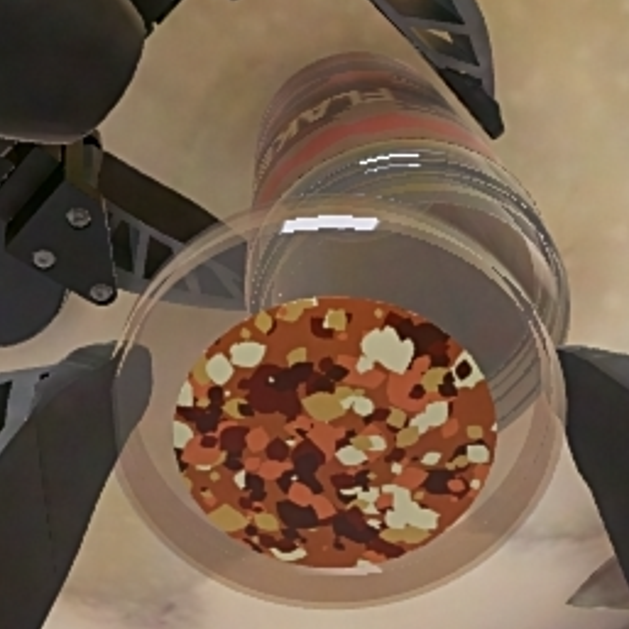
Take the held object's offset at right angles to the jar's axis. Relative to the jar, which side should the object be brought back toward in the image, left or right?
Right
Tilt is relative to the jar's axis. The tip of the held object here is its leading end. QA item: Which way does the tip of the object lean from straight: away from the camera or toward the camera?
The tip leans 7.5° away from the camera.
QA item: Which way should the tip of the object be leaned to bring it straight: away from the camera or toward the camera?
The tip should be leaned 7.5° toward the camera.
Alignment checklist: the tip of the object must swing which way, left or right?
left
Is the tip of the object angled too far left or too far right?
Too far right
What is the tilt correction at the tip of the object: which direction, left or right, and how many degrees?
Left, 1.9°
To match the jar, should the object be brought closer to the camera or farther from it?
Farther
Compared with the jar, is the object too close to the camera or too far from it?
Too close
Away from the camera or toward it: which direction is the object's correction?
Away from the camera.
